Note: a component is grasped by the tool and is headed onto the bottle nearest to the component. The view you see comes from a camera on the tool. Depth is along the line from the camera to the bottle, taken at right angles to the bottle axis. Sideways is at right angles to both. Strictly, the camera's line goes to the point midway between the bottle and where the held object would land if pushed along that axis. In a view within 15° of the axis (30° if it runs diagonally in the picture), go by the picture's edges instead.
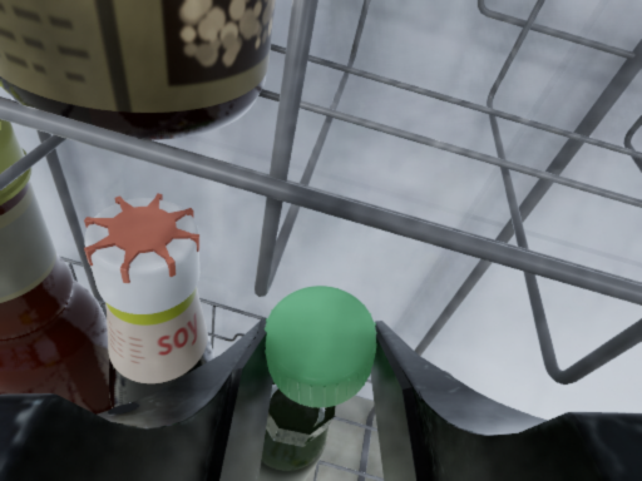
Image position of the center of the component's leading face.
x=320, y=355
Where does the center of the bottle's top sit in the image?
x=301, y=393
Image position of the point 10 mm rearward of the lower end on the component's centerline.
x=320, y=341
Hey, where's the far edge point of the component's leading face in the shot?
x=336, y=313
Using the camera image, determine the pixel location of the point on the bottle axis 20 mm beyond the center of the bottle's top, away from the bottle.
x=310, y=370
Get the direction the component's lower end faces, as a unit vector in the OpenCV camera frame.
[-0.01, 0.70, 0.72]
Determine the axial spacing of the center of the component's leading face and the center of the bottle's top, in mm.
28.3 mm
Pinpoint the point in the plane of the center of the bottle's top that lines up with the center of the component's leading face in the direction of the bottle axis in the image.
x=305, y=389
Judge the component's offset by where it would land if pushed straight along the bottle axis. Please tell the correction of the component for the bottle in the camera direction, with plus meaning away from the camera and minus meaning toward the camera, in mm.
-2.4 mm
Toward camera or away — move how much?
2.4 mm toward the camera.
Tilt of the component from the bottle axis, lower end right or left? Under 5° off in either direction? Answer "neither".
Right
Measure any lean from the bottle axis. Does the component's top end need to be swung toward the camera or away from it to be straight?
The top end needs to be swung away from the camera.
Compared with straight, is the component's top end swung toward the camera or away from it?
The top end is swung toward the camera.
